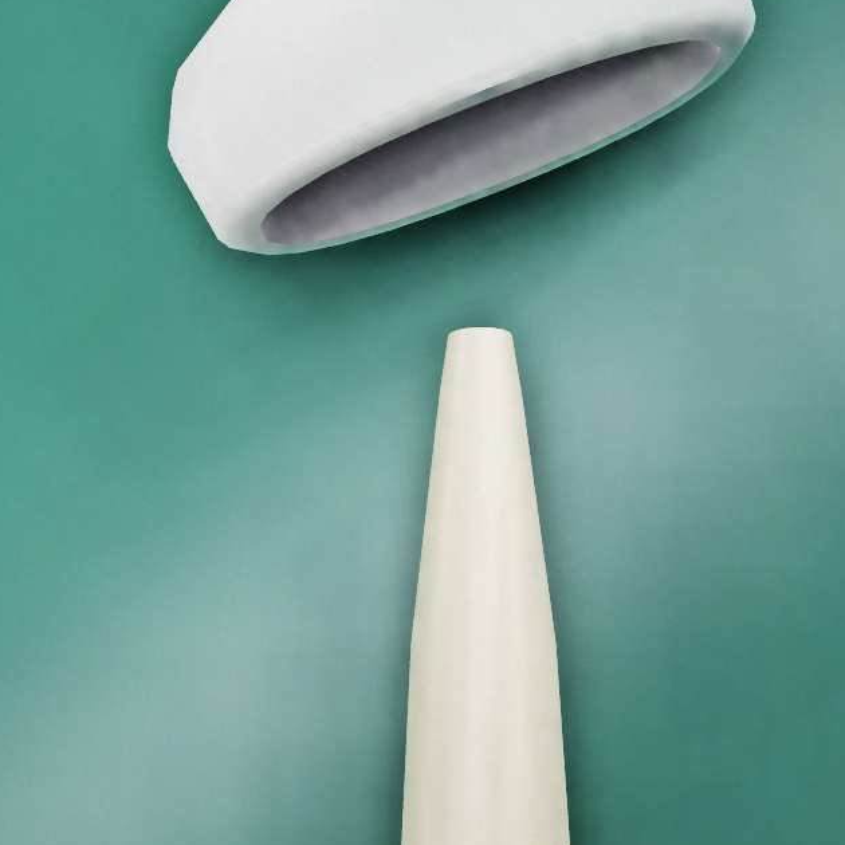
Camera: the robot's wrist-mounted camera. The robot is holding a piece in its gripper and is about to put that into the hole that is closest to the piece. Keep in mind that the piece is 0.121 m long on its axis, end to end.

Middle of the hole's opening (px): [489, 147]
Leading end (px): [479, 335]
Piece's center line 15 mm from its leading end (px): [483, 694]
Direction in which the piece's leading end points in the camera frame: [0.00, -0.98, 0.19]
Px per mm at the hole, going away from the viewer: 8.8
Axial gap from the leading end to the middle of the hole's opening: 8.2 mm
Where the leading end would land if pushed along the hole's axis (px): [413, 170]
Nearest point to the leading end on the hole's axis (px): [556, 309]
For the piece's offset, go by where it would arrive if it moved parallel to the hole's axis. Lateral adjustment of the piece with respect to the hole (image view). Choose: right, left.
Right
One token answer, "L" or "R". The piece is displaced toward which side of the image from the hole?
L
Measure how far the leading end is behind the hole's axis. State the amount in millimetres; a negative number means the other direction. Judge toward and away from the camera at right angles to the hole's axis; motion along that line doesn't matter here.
-1.0
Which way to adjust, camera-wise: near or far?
Far.
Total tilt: 20 deg
